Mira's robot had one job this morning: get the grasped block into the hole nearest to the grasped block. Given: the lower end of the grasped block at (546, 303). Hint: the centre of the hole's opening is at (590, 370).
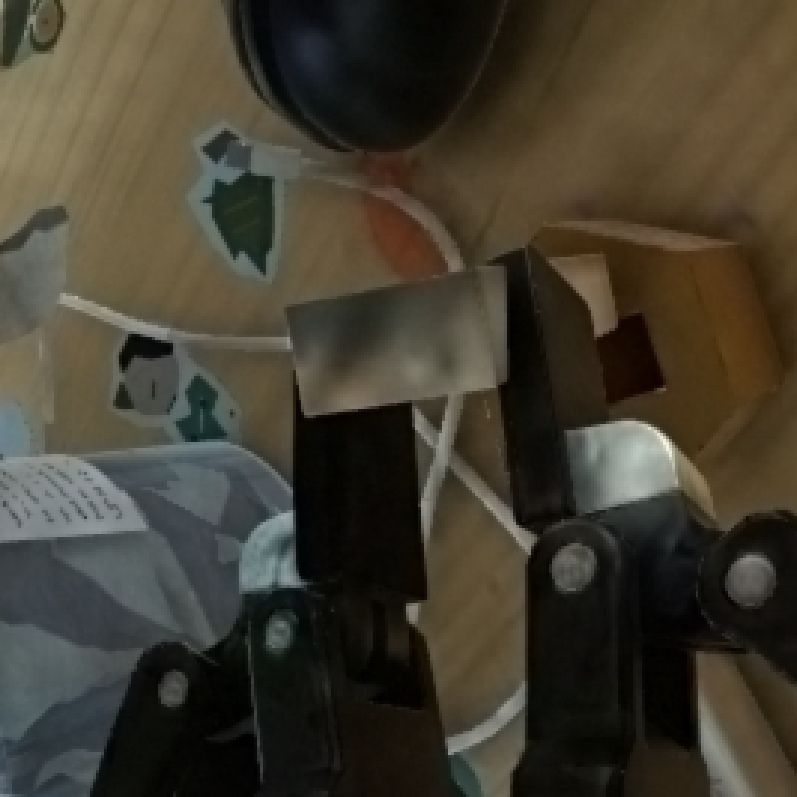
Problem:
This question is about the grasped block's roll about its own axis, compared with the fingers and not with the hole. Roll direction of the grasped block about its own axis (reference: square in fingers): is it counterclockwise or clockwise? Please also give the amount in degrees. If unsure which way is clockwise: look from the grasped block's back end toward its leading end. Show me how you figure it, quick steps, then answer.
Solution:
Across its leading end, its midline runs from (538, 266) to (553, 339)
Square in the fingers, that would run from (534, 267) to (558, 338)
So it's rolled about 8° clockwise
Final answer: Clockwise, 8°
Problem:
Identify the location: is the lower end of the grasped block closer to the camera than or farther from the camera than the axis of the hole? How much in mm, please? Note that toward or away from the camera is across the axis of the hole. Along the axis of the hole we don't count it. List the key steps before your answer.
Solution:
Leading end at (546, 303), hole at (590, 370)
Gap along the axis ≈ 6.5 mm
Pushed straight in, it lands at (562, 300)
Its miss has a component of 10.8 px farther from the camera
Scale that way ≈ 4.52 px/mm
Offset = 10.8 / 4.52 = 2.4 mm
Final answer: Farther, 2.4 mm
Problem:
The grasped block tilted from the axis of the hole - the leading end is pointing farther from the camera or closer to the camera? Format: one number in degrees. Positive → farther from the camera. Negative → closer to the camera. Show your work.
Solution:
Leading end at (546, 303)
50 mm back along its center line: (456, 327)
If it were straight, that would be at (384, 331)
The difference has a component of 65.3 px closer to the camera
At about 5.48 px/mm, that's 65.3 / 5.48 = 11.9 mm
Its back end leans asin(11.9 / 50) = 14° that way, so its leading end points farther from the camera
Final answer: 14
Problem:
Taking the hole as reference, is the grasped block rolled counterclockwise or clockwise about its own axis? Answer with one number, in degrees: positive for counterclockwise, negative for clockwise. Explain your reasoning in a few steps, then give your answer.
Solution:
Across its leading end, its midline runs from (538, 266) to (553, 339)
Matched to the hole, that would run from (533, 267) to (558, 338)
So it's rolled about 8° clockwise
Final answer: -8
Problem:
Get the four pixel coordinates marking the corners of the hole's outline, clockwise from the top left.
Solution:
(519, 350), (640, 308), (666, 390), (543, 427)
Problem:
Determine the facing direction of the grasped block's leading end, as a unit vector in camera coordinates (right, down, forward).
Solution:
[0.35, 0.04, 0.94]
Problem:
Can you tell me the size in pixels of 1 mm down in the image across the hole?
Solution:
5.1
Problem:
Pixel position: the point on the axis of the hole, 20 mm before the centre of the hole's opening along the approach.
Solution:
(540, 386)
